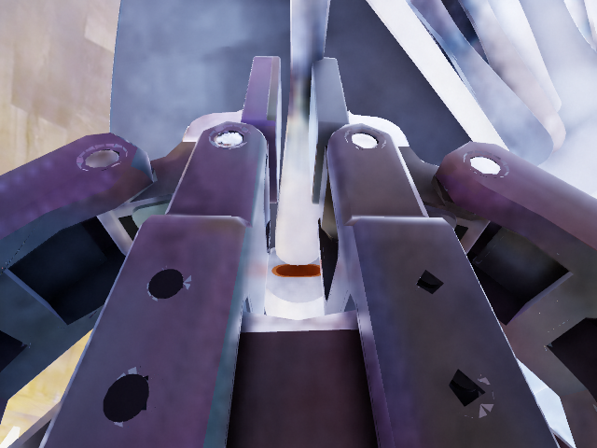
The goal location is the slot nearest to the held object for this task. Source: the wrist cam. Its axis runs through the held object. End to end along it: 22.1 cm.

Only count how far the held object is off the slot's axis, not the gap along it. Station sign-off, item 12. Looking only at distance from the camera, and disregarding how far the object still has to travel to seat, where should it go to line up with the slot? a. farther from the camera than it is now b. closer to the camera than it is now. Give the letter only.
a
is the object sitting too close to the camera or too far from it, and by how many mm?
too close to the camera, 1.8 mm
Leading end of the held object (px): (298, 263)
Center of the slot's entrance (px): (298, 270)
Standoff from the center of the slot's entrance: 7.8 mm
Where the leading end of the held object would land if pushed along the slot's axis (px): (297, 273)
